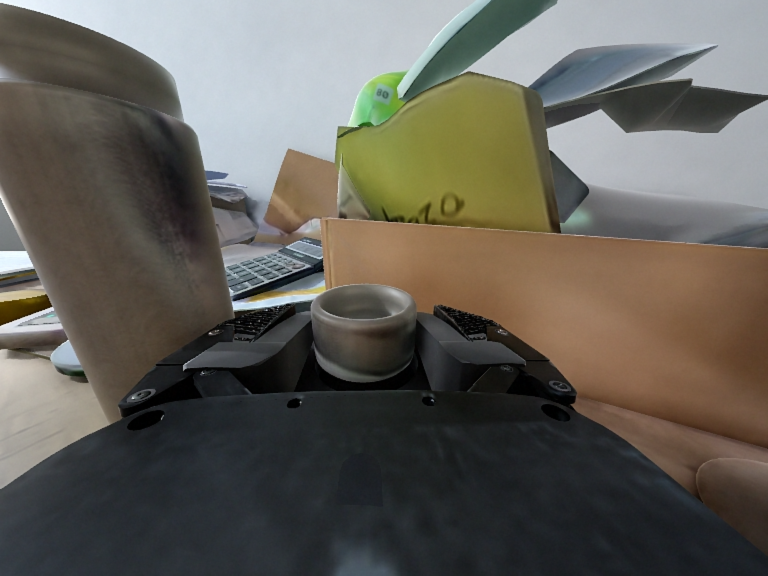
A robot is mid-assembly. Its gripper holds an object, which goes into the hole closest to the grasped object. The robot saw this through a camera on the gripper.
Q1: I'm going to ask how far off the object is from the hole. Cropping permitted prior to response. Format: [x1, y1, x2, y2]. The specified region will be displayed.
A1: [270, 230, 490, 450]
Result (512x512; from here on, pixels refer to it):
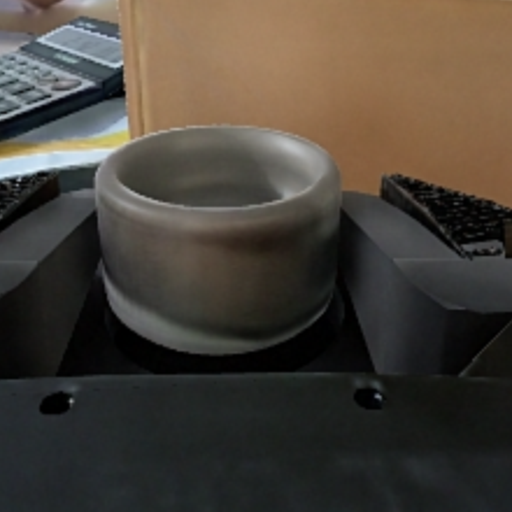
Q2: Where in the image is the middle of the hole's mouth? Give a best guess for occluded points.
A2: [226, 297]
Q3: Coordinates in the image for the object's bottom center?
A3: [222, 282]
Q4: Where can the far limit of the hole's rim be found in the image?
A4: [225, 238]
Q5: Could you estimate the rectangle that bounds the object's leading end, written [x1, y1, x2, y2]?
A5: [111, 229, 329, 359]
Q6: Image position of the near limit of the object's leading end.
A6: [222, 359]
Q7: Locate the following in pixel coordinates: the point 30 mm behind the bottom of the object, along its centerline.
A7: [221, 183]
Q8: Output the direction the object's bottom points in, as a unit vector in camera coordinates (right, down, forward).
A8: [-0.02, 0.94, 0.33]
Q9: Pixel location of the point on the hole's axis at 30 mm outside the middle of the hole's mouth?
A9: [225, 196]
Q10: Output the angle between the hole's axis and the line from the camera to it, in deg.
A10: 55°
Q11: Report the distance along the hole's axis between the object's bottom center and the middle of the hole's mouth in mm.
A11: 2 mm
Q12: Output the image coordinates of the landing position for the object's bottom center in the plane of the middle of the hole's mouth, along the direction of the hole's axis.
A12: [222, 286]
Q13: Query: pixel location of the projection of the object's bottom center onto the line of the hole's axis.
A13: [226, 292]
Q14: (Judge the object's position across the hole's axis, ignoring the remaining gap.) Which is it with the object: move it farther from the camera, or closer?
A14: Move it closer to the camera, 5 mm.
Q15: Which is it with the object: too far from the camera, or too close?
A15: Too far from the camera, 5 mm.
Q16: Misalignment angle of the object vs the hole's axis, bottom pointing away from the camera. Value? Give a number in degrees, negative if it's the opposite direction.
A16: 0
